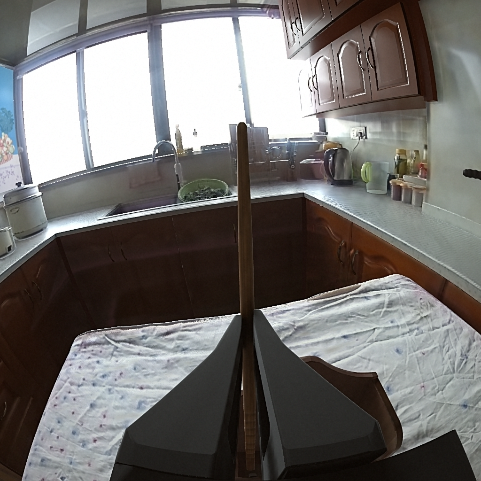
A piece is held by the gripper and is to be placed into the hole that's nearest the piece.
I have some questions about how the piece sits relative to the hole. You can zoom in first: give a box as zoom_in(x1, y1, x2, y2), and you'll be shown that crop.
zoom_in(210, 381, 310, 481)
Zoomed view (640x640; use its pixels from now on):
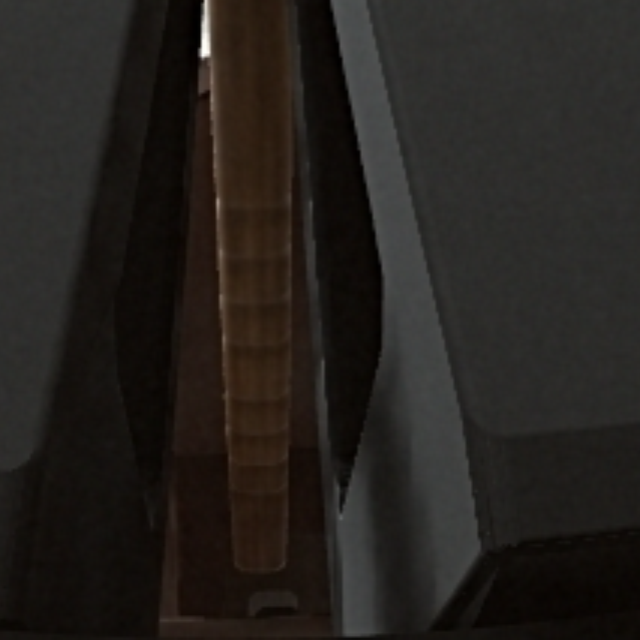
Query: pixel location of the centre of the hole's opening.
(272, 611)
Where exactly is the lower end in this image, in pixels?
(260, 552)
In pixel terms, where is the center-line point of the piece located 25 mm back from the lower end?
(258, 484)
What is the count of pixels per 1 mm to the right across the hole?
6.3
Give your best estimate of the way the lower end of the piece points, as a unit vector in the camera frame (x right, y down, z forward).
[0.03, 0.97, 0.25]
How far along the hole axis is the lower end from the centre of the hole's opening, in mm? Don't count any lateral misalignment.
Hard to tell from nearly end-on: probably 41 to 71 mm. A look from the side would settle it.
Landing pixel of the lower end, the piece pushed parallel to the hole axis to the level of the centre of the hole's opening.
(281, 619)
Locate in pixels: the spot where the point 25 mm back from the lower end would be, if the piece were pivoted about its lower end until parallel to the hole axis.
(245, 507)
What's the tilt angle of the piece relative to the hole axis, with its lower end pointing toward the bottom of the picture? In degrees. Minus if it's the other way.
8
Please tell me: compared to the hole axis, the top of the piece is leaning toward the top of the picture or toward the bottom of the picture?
up
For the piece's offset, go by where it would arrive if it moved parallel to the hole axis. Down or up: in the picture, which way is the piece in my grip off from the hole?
down
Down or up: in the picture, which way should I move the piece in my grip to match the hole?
up
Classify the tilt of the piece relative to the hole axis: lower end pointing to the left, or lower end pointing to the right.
left
